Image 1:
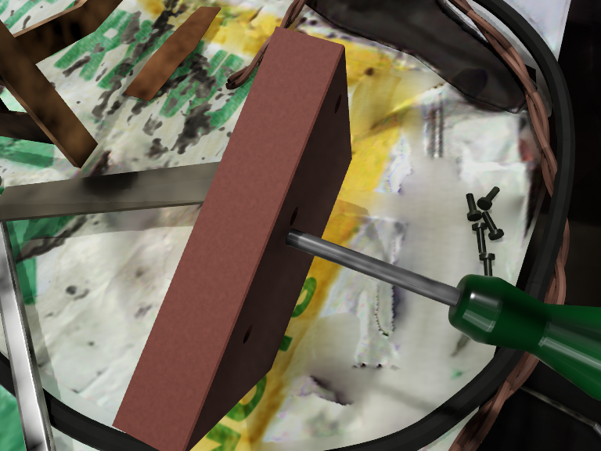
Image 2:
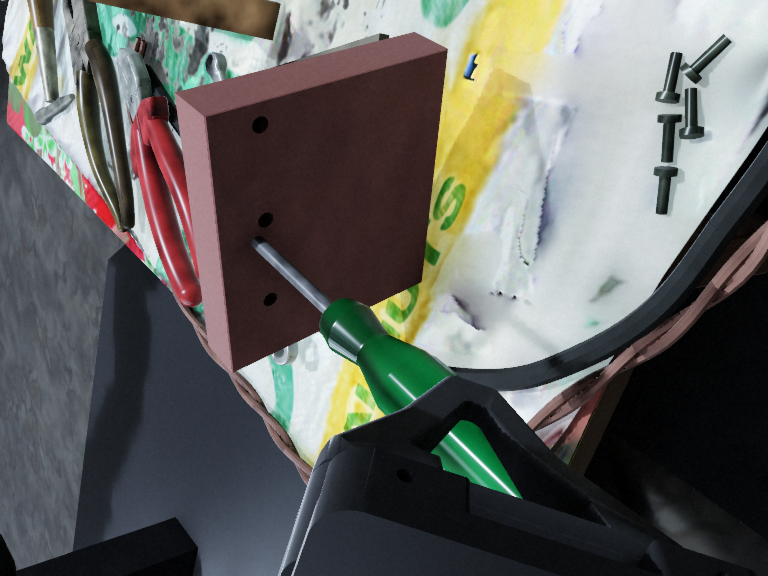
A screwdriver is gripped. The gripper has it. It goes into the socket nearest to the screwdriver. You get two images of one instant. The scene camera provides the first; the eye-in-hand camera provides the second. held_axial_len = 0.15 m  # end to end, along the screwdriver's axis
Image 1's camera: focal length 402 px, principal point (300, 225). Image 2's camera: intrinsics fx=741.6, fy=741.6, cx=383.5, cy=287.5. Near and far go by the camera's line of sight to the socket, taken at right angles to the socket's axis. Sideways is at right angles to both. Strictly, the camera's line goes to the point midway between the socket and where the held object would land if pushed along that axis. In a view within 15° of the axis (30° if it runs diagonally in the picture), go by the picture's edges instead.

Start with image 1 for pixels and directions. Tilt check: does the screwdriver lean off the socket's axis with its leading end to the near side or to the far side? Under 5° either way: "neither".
neither
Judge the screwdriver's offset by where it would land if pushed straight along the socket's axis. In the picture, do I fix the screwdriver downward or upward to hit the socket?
Fix it upward in the picture.
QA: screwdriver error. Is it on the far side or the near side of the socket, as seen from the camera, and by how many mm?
Near side, 5.3 mm
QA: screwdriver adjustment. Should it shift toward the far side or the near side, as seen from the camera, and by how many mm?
Far side, 5.3 mm
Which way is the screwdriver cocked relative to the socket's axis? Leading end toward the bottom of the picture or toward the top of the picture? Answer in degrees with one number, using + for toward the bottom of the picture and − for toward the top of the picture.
1
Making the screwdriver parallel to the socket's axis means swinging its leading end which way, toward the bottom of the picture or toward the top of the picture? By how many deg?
up, 1°
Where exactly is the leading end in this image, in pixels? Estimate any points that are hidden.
(287, 235)
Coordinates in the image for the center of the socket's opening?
(294, 216)
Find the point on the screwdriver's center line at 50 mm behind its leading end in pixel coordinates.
(461, 299)
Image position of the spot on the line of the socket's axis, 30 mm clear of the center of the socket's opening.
(389, 251)
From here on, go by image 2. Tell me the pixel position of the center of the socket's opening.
(265, 220)
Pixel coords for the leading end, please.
(256, 241)
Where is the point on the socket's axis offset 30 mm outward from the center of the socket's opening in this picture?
(313, 262)
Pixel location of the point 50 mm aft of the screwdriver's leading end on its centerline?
(338, 317)
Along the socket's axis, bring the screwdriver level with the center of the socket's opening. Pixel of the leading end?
(254, 239)
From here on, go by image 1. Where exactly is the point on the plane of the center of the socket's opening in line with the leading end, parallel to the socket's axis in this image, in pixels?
(283, 234)
